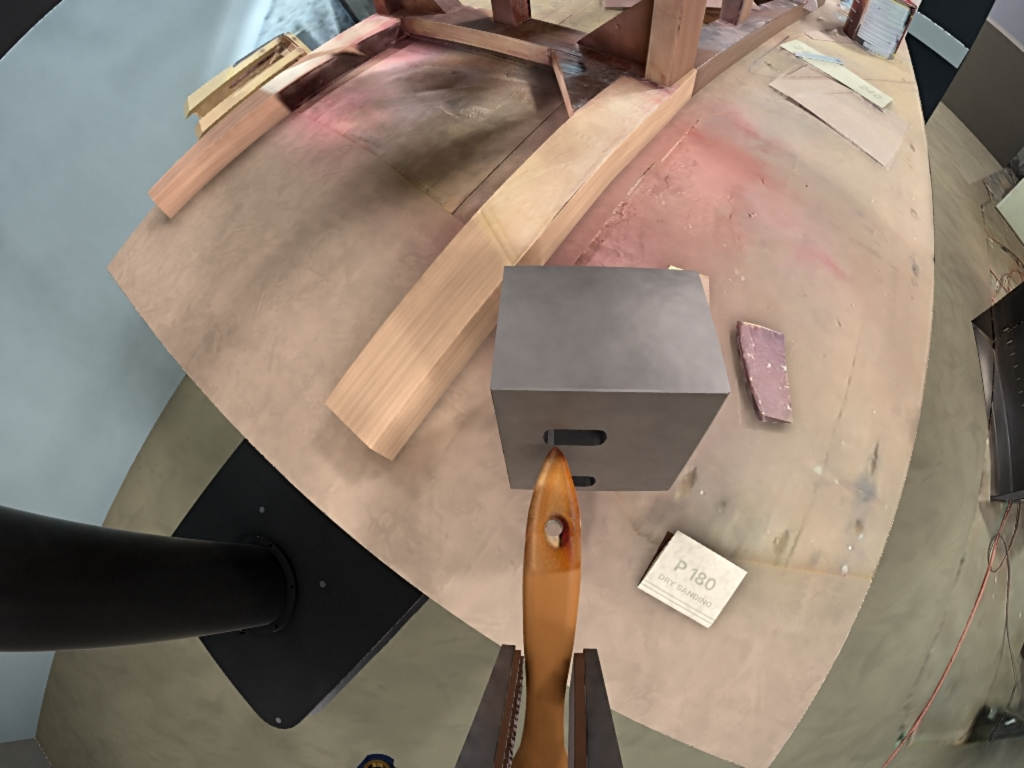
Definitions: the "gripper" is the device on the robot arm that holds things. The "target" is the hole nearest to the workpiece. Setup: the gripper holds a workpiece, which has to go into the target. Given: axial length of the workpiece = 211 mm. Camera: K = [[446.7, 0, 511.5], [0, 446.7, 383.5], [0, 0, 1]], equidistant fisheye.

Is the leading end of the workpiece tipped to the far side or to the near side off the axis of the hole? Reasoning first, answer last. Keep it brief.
Leading end at (555, 448)
50 mm back along its center line: (551, 578)
If it were straight, that would be at (551, 577)
The difference has a component of 2.0 px to the far side
At about 0.46 px/mm, that's 2.0 / 0.46 = 4.3 mm
Its back end leans asin(4.3 / 50) = 5° that way, so its leading end points to the near side
Answer: Near side

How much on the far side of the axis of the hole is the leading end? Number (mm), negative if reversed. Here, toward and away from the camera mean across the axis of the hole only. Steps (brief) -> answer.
Leading end at (555, 448), hole at (574, 437)
Gap along the axis ≈ 1.3 mm
Pushed straight in, it lands at (555, 445)
Its miss has a component of 7.4 px to the far side
Scale that way ≈ 1.19 px/mm
Offset = 7.4 / 1.19 = 6.2 mm
Answer: 6.2

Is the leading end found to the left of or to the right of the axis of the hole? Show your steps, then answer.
Leading end at (555, 448), hole at (574, 437)
Gap along the axis ≈ 1.3 mm
Pushed straight in, it lands at (555, 445)
Its miss has a component of 19.1 px left
Scale that way ≈ 2.62 px/mm
Offset = 19.1 / 2.62 = 7.3 mm
Answer: Left

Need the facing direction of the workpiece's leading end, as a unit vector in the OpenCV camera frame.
[0.06, -0.87, 0.49]
